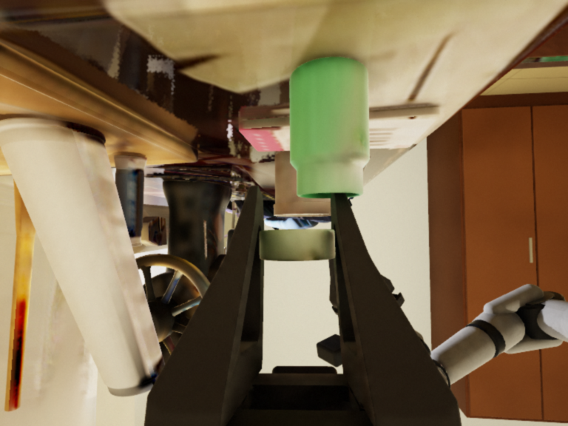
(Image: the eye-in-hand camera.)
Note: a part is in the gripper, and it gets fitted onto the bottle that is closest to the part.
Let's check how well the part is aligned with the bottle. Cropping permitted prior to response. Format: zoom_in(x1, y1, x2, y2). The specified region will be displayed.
zoom_in(210, 110, 450, 350)
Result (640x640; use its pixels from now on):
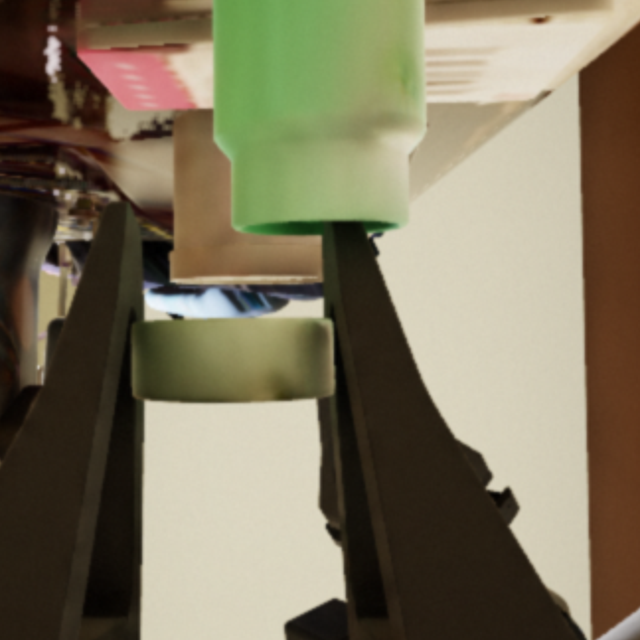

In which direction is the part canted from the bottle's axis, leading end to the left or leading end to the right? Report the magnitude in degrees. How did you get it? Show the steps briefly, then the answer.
Leading end at (231, 320)
10 mm back along its center line: (233, 388)
If it were straight, that would be at (231, 388)
The difference has a component of 1.3 px to the right
At about 6.81 px/mm, that's 1.3 / 6.81 = 0.2 mm
Its back end leans asin(0.2 / 10) = 1° that way, so its leading end points to the left
Answer: 1° left

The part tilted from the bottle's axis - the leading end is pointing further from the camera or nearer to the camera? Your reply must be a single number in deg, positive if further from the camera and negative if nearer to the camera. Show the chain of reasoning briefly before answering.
If it were straight, the part would be seen about 91° from end-on
It's seen about 89° from end-on
Its back end leans 91 - 89 = 2° nearer to the camera, so its leading end points further from the camera
Answer: +2

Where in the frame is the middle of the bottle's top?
(318, 228)

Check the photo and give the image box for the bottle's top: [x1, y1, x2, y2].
[231, 219, 408, 236]

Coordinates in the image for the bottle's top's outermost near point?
(324, 219)

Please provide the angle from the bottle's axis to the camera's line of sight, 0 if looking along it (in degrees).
85

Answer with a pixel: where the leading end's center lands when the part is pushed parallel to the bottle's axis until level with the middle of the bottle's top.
(231, 231)
